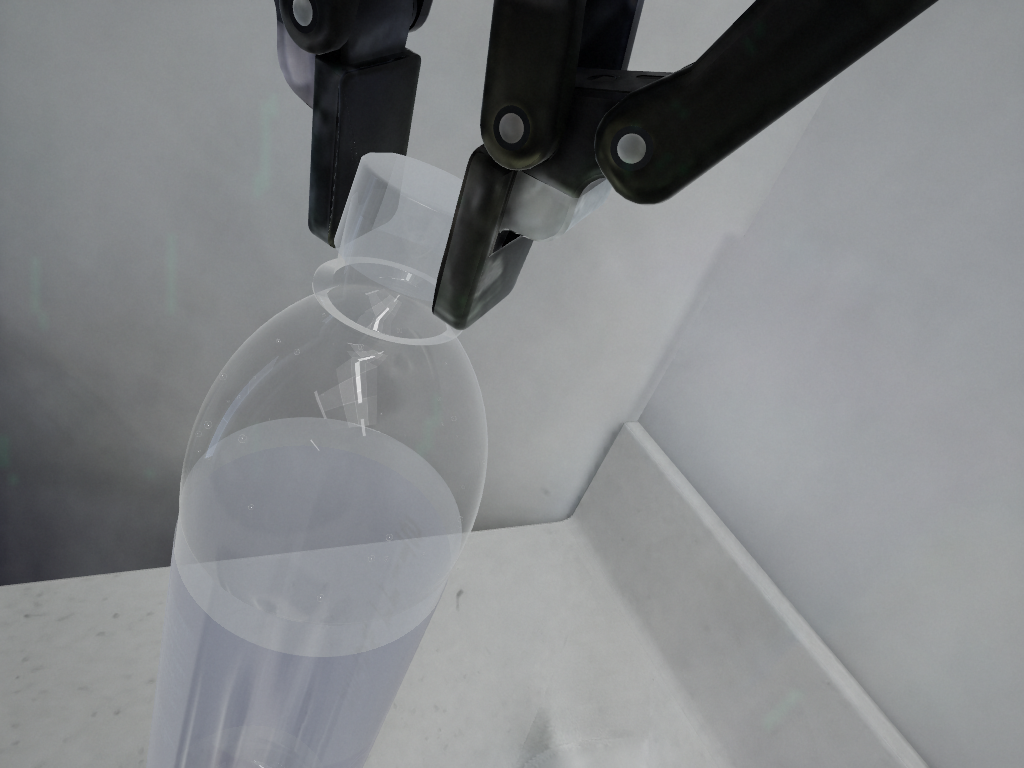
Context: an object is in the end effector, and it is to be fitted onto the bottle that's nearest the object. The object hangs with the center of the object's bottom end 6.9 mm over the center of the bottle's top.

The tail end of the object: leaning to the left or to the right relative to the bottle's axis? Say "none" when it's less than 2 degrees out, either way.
right
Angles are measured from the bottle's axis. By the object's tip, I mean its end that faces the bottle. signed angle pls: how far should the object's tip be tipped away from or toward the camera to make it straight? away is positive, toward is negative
+2.8°
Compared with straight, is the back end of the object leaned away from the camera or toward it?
Away from the camera
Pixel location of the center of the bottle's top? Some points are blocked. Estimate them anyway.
(393, 293)
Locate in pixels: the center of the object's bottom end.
(404, 263)
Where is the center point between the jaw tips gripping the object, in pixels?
(409, 268)
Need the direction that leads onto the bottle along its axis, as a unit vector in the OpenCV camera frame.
[-0.34, 0.79, 0.51]
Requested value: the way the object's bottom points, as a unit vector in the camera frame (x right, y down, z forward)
[-0.42, 0.79, 0.45]
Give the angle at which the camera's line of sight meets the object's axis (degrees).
68.7 degrees
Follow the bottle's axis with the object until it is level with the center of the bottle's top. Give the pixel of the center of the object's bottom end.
(396, 292)
